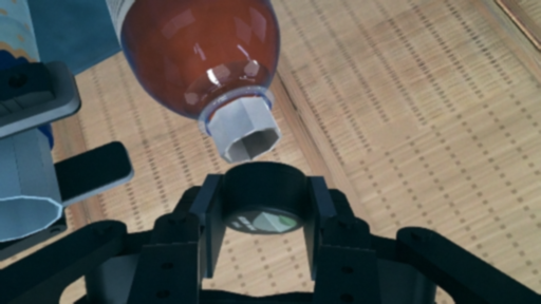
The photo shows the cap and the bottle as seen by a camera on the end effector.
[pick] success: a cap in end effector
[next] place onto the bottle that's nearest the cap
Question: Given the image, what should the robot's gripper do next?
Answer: Tilt the cap's rear end 23° to the right and 7° away from the viewer, pivoting on its leading end. Shift the cap 2.0 mm toward the viewer. Then push it straight on.
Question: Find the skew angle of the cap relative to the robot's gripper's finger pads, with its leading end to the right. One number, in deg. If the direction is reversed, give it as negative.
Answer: 0
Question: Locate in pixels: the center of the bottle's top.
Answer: [252, 146]
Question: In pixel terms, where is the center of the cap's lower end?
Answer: [265, 179]
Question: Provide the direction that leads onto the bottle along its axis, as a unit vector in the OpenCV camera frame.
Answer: [-0.40, -0.83, 0.39]
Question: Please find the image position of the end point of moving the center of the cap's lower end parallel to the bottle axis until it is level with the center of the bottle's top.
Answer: [251, 149]
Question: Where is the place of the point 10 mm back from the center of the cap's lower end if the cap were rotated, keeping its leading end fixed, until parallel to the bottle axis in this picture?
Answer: [276, 203]
